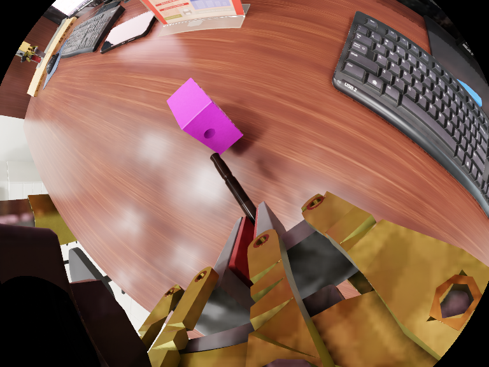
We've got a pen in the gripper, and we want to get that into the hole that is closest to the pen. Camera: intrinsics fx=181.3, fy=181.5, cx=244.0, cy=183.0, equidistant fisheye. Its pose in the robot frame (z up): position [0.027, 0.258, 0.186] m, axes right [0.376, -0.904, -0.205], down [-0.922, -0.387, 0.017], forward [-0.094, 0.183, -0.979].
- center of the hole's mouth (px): [209, 133]
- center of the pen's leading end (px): [214, 155]
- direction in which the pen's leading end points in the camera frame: [-0.55, -0.79, 0.27]
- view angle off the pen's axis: 62°
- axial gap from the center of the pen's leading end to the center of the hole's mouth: 16.6 mm
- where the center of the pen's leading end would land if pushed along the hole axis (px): [205, 141]
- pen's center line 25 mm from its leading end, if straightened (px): [229, 180]

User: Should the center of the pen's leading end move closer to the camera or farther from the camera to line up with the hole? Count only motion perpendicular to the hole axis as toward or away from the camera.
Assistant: closer

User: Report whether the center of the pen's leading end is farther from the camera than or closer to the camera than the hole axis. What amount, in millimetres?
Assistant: 5.5 mm farther

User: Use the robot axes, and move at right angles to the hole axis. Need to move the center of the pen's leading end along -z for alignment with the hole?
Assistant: no

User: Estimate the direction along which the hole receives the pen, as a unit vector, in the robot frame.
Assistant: [0.47, 0.84, -0.29]

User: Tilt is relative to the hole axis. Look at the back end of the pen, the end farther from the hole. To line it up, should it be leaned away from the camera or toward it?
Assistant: Toward it

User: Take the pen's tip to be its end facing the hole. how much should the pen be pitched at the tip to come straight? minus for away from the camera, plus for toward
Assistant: -7°

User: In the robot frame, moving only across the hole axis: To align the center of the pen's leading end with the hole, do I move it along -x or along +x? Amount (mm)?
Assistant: 7.3 mm +x

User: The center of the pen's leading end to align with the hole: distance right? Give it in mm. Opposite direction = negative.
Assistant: 6.7

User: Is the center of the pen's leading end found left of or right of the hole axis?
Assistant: left
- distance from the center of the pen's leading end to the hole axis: 8.6 mm
